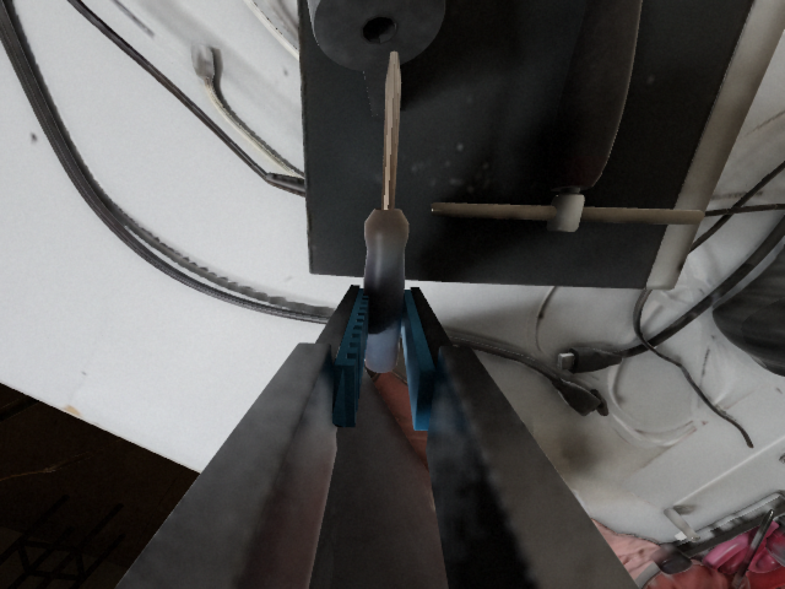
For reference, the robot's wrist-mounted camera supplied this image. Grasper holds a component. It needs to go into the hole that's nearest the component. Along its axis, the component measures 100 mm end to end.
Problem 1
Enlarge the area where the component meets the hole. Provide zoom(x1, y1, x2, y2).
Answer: zoom(300, 0, 510, 210)
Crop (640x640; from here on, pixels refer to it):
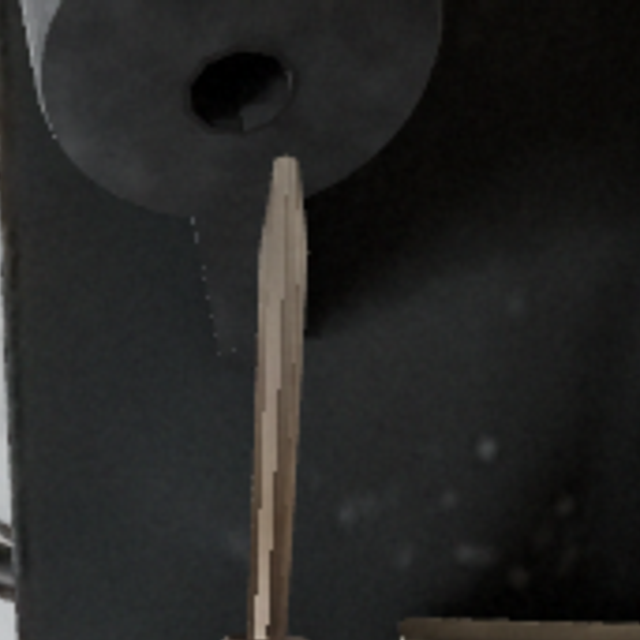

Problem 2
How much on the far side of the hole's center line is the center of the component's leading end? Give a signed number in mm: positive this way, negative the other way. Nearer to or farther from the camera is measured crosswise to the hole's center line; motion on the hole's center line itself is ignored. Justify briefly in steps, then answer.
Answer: Leading end at (287, 154), hole at (240, 93)
Gap along the axis ≈ 3.2 mm
Pushed straight in, it lands at (282, 103)
Its miss has a component of 17.7 px further from the camera
Scale that way ≈ 10.04 px/mm
Offset = 17.7 / 10.04 = 1.8 mm
Answer: 1.8

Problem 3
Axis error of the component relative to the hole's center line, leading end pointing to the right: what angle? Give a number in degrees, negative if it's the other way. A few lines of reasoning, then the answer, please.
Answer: Leading end at (287, 154)
30 mm back along its center line: (270, 571)
If it were straight, that would be at (328, 566)
The difference has a component of 58.8 px to the left
At about 10.55 px/mm, that's 58.8 / 10.55 = 5.6 mm
Its rear end leans asin(5.6 / 30) = 11° that way, so its leading end points to the right
Answer: 11

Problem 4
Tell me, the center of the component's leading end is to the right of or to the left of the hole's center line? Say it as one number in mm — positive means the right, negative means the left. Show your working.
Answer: Leading end at (287, 154), hole at (240, 93)
Gap along the axis ≈ 3.2 mm
Pushed straight in, it lands at (282, 103)
Its miss has a component of 40.4 px to the right
Scale that way ≈ 13.16 px/mm
Offset = 40.4 / 13.16 = 3.1 mm
Answer: 3.1

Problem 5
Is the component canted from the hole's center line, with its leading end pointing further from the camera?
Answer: no

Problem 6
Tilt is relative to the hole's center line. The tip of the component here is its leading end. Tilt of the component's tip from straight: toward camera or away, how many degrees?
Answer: Toward, 8°
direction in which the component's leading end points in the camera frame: [0.05, -0.89, -0.45]
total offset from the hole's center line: 3.5 mm
